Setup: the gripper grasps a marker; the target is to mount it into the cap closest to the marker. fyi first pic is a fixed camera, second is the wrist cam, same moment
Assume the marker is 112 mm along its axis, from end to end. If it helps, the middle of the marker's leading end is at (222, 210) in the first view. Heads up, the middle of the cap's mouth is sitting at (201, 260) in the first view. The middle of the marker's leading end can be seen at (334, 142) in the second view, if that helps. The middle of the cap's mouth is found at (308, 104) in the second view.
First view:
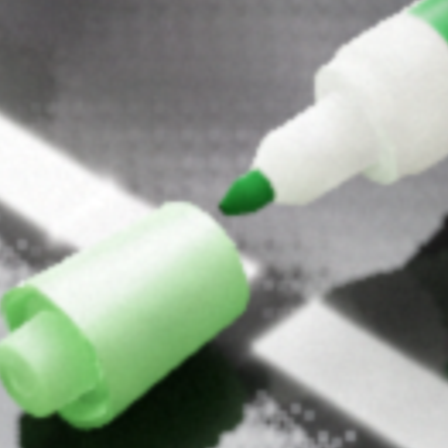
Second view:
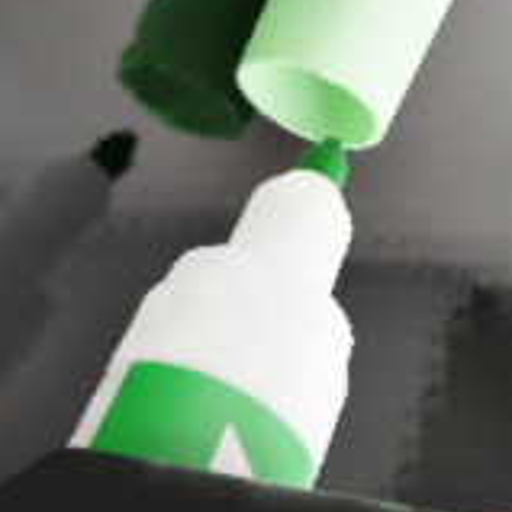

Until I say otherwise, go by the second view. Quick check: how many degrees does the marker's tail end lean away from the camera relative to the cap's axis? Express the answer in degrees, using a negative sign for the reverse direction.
-16
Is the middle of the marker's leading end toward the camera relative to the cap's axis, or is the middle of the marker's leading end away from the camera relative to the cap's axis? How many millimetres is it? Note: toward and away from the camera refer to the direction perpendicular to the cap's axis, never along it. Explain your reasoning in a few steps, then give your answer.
The second view: leading end at (334, 142), cap at (308, 104)
The first view: leading end at (222, 210), cap at (201, 260)
Let g be the gap along the axis, d the offset away from the second view's camera, and s the offset to the right in the second view
s ≈ 3.7 mm
In the second view it looks 2.1 mm out along the axis: 0.91 g + 0.41 d - 0.01 s = 2.1
In the first view it looks 5.2 mm out along the axis: 0.85 g - 0.52 d + 0.04 s = 5.2
Solving: g = 3.9 mm, d = -3.4 mm
Final answer: 3.4 mm toward
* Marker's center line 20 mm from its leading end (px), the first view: (361, 122)
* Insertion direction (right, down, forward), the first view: [-0.76, 0.50, -0.41]
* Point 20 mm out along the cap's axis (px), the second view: (220, 290)
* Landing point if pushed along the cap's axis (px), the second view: (349, 107)
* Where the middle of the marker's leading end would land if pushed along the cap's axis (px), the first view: (198, 226)
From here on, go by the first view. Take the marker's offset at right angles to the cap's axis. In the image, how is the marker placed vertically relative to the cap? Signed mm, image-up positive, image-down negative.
+3.5 mm
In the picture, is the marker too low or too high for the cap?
It's too high in the picture.
